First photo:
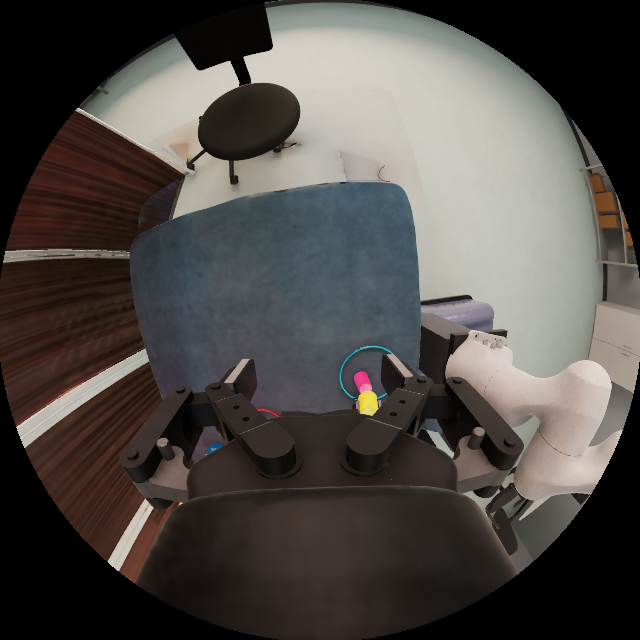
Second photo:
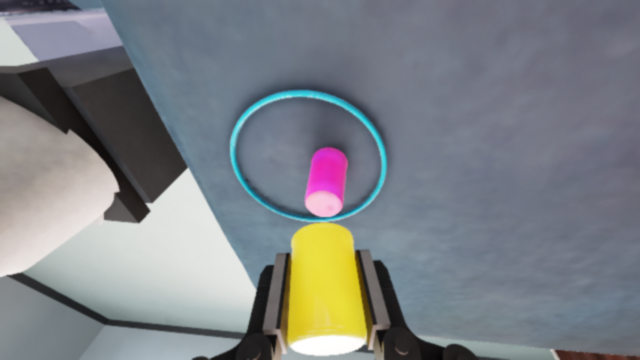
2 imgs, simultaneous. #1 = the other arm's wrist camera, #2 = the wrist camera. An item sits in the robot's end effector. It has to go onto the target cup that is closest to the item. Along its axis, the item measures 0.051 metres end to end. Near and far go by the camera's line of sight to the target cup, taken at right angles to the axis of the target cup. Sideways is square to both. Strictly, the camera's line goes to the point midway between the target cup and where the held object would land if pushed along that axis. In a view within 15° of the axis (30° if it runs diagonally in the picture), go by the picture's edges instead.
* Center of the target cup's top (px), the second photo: x=323, y=205
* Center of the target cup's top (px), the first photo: x=365, y=389
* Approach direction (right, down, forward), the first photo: [-0.02, -0.21, 0.98]
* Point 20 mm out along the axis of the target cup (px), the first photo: x=367, y=394
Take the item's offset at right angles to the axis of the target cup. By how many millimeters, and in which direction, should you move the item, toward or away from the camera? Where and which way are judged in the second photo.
3 mm away from the camera
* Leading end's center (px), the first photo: x=367, y=398
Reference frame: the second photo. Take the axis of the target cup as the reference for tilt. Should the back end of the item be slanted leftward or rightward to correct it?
It should be slanted leftward.
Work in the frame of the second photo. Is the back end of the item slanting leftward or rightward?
It slants rightward.
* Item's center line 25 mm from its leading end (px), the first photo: x=368, y=405
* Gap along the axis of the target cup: 33 mm
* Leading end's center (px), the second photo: x=322, y=242
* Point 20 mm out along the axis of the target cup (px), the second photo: x=320, y=227
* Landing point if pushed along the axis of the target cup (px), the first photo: x=364, y=390
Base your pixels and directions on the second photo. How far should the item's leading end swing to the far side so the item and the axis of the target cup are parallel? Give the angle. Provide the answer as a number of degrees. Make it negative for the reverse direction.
-1
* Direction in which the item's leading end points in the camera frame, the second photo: [-0.04, -0.63, 0.77]
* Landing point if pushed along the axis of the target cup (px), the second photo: x=327, y=203
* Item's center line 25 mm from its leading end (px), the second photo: x=324, y=283
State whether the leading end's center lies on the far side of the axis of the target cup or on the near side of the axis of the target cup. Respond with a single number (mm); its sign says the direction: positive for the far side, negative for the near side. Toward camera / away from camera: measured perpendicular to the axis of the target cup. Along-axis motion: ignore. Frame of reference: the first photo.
1
